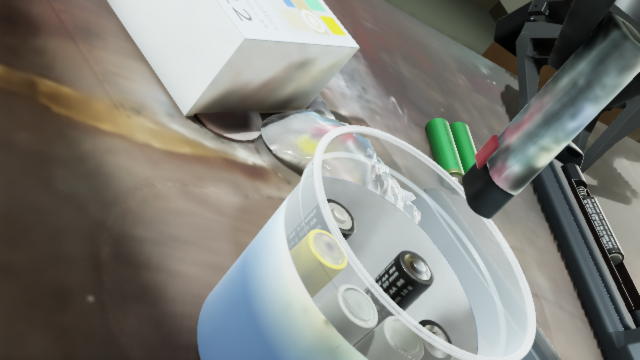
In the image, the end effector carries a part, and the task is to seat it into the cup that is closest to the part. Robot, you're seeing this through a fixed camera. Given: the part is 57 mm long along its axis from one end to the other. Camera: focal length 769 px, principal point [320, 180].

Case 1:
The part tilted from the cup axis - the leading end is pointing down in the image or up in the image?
Down
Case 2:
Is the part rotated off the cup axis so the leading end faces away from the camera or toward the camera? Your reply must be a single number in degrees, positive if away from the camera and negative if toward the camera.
+2
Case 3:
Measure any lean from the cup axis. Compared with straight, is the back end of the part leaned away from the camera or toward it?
Toward the camera
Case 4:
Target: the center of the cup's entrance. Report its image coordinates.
[431, 234]
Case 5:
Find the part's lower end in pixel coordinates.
[475, 198]
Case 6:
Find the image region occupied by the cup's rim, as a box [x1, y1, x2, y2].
[321, 130, 530, 356]
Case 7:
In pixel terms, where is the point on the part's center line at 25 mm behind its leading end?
[539, 132]
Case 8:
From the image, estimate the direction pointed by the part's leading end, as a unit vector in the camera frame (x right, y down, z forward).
[-0.53, 0.68, 0.51]
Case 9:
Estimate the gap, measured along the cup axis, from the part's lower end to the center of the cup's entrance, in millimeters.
17.7
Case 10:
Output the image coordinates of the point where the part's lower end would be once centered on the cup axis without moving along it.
[475, 195]
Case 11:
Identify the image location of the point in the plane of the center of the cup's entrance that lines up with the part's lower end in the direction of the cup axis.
[431, 236]
